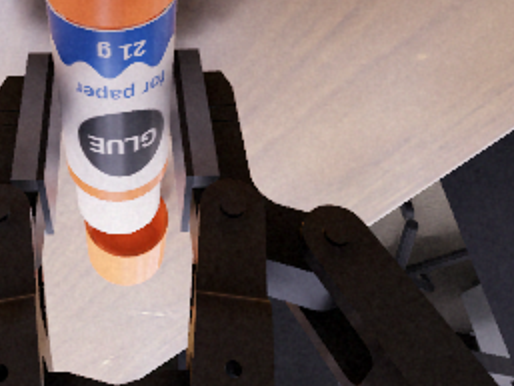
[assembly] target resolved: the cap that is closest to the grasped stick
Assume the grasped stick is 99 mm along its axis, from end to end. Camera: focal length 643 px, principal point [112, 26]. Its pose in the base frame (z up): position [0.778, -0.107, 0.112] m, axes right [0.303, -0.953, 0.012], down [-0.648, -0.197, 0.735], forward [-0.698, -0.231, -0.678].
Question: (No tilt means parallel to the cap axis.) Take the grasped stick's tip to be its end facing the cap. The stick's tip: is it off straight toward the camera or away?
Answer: Toward, by 3°.
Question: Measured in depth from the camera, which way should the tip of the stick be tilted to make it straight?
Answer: Away from the camera
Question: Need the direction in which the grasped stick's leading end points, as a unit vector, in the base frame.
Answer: [-0.94, -0.33, 0.06]
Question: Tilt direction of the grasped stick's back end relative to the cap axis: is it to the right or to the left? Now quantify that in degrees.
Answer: Left, 1°
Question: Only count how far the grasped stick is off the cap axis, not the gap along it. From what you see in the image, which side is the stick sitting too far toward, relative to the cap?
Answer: The left
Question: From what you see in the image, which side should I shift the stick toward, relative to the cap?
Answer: The right
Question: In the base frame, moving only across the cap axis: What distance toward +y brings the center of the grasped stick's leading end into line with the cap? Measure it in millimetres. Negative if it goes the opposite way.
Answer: -2
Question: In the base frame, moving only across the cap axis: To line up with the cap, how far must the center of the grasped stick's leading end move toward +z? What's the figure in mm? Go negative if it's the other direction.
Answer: -5
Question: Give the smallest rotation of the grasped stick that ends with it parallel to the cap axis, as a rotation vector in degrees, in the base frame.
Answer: [1, -3, -1]
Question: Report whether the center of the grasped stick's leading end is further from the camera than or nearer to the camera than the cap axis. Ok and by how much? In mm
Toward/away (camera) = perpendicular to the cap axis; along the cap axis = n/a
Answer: Nearer, 5 mm
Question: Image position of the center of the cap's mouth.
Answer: [126, 216]
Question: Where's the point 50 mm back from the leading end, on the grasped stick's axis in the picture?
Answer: [114, 87]
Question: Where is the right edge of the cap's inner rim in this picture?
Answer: [164, 216]
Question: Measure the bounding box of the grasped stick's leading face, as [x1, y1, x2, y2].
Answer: [77, 161, 159, 234]
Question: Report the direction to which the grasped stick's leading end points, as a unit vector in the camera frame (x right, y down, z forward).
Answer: [0.03, 0.72, 0.69]
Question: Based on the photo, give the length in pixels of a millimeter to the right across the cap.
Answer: 3.0
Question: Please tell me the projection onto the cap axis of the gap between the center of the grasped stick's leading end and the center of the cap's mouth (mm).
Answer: 22 mm
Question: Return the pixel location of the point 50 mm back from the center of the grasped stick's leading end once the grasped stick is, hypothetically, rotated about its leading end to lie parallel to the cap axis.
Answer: [117, 97]
